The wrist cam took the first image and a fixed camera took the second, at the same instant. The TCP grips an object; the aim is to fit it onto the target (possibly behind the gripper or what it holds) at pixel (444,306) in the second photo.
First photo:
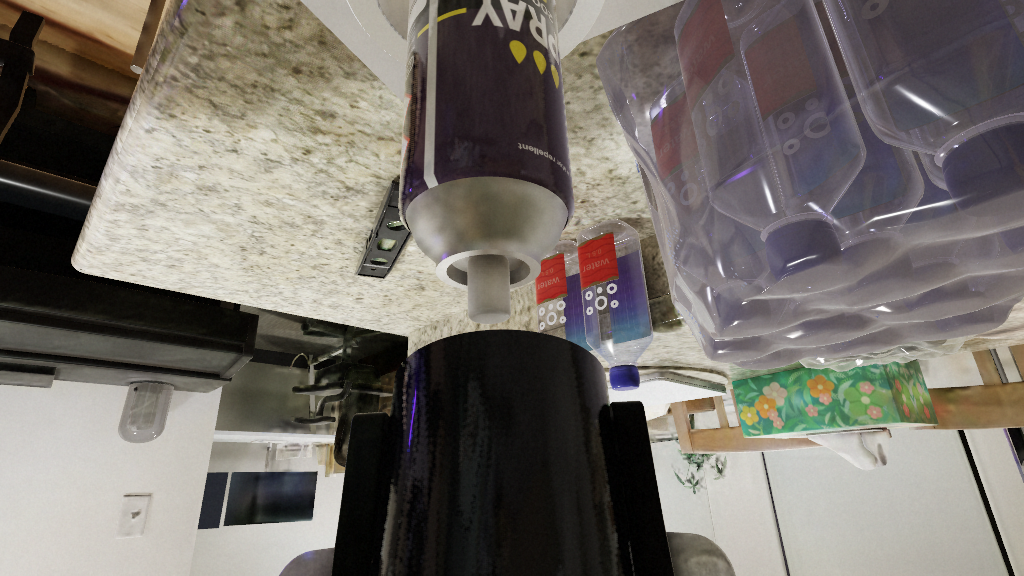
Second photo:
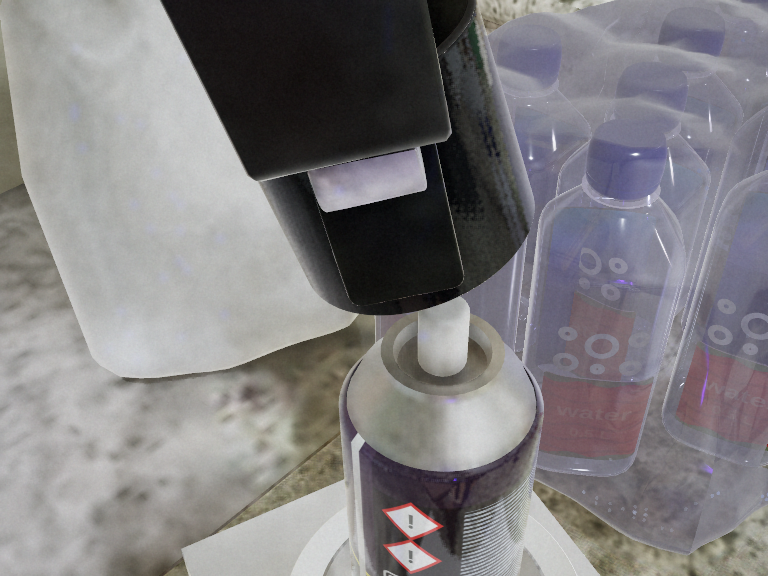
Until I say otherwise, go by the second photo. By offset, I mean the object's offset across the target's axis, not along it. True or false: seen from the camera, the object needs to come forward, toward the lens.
True
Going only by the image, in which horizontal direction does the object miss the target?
Leftward
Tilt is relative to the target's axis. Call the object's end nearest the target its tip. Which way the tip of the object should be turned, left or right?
It should be turned to the left.
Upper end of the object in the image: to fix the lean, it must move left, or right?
right
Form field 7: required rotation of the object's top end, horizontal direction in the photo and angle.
Right, 18°
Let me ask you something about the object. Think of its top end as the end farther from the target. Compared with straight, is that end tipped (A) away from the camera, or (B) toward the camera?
B
